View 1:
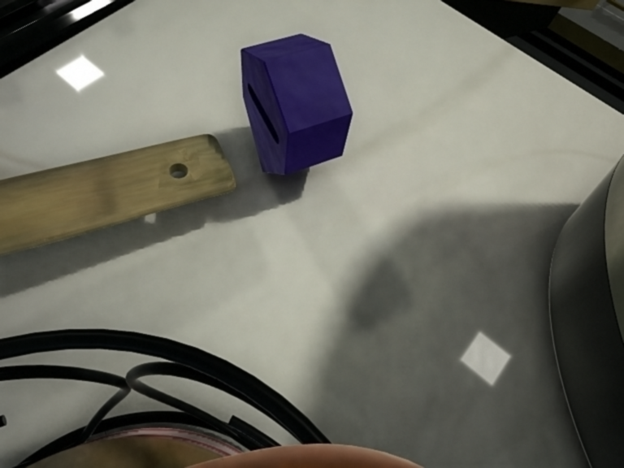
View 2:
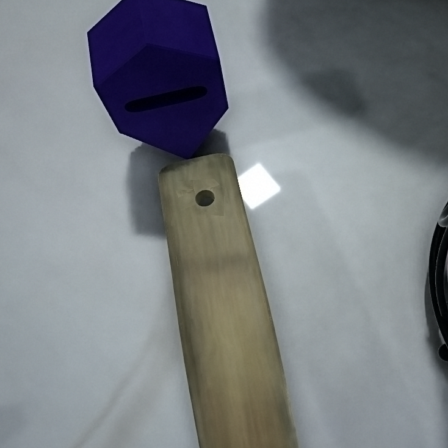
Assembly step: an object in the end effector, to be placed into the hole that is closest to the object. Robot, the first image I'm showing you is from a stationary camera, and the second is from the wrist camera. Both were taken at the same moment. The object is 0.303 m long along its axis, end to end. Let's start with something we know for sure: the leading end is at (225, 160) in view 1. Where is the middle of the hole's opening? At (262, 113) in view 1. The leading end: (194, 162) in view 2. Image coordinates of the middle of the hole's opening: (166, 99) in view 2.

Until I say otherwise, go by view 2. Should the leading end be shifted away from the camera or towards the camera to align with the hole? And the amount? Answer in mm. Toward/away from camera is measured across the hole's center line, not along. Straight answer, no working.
13.9 mm towards

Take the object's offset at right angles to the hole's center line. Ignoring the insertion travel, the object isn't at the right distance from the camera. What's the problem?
It's too far from the camera.

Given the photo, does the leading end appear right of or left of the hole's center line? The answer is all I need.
right

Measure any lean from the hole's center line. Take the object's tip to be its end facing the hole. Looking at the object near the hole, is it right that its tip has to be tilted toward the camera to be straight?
Yes

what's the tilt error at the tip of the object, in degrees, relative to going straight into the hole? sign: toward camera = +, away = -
-7°
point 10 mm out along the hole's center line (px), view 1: (235, 121)
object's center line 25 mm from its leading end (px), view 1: (156, 177)
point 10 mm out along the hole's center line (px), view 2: (170, 123)
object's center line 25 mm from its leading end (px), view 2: (206, 221)
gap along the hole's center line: 16.4 mm
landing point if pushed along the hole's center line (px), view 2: (186, 124)
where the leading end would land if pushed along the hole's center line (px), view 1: (266, 147)

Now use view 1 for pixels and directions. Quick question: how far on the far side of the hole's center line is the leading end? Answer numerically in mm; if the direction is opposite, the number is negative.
9.0

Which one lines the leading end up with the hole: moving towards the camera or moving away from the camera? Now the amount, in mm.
9.0 mm towards
